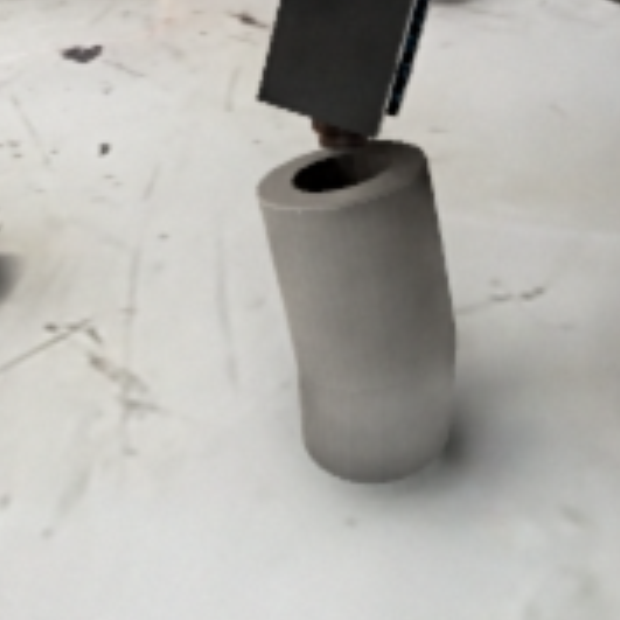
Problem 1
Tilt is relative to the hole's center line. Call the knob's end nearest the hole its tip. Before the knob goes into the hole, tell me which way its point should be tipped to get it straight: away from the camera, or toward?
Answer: Away
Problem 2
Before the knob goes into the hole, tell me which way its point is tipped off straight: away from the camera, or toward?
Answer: Toward
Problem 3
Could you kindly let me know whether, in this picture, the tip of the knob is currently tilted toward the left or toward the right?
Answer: The tip is tilted toward the left.
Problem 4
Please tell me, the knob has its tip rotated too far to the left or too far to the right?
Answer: Too far to the left.
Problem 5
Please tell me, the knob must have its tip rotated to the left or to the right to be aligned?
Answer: To the right.
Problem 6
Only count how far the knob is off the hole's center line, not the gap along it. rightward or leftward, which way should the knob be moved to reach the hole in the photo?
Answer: leftward
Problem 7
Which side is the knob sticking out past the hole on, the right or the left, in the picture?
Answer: right
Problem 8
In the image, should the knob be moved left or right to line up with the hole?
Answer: Left
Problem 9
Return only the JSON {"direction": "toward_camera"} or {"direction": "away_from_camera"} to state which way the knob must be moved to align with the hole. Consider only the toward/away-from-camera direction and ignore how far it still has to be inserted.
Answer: {"direction": "toward_camera"}
